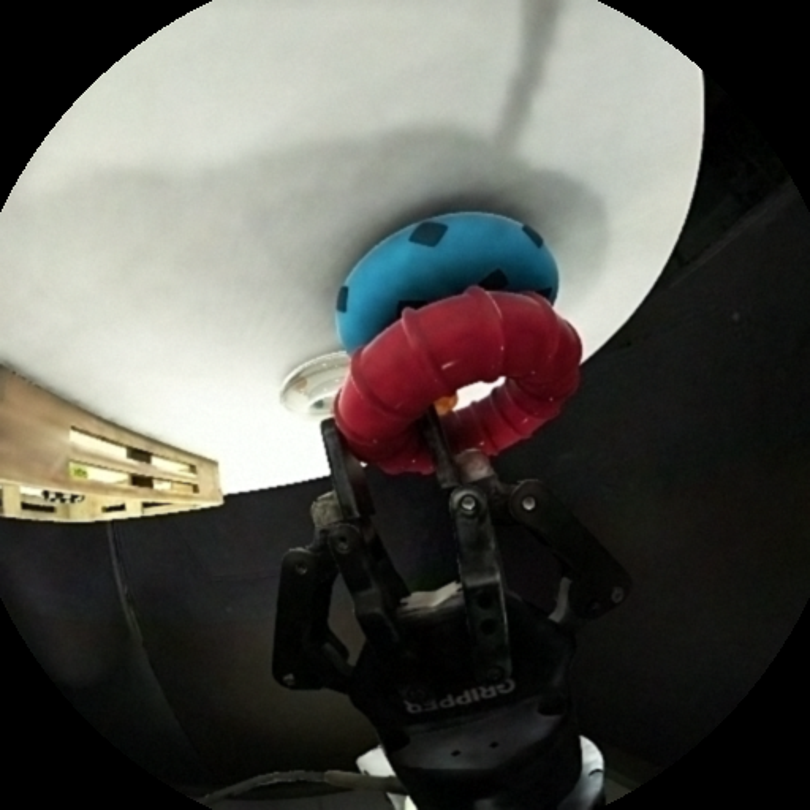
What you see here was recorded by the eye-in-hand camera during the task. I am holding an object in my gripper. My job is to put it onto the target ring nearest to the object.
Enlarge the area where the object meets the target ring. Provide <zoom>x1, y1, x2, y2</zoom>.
<zoom>210, 180, 590, 560</zoom>
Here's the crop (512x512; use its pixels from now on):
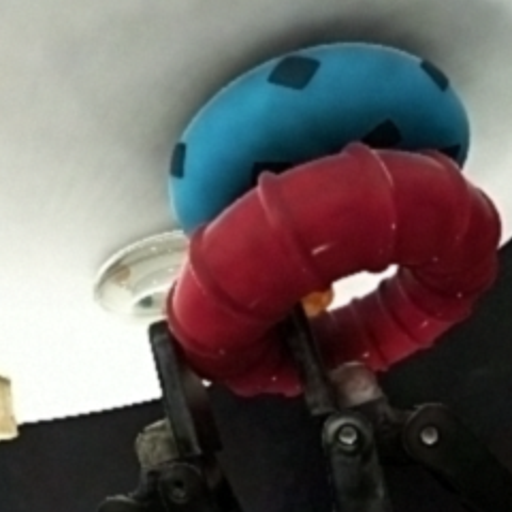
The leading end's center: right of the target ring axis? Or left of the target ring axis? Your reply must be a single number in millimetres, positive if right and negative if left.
-8.3
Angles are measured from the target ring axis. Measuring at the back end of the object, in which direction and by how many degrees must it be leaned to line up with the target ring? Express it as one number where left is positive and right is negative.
+4°
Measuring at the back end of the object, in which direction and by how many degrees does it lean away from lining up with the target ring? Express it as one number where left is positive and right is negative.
-4°
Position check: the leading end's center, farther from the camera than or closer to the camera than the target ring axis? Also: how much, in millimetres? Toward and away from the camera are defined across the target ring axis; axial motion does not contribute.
farther, 1.0 mm
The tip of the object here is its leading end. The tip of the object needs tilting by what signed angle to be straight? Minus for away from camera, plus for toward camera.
+15°
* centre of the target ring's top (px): [341, 214]
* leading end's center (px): [327, 257]
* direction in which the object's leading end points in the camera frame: [-0.24, -0.82, 0.51]
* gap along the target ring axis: 11.2 mm
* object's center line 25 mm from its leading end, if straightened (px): [352, 337]
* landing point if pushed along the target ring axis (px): [315, 224]
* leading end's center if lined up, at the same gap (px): [353, 247]
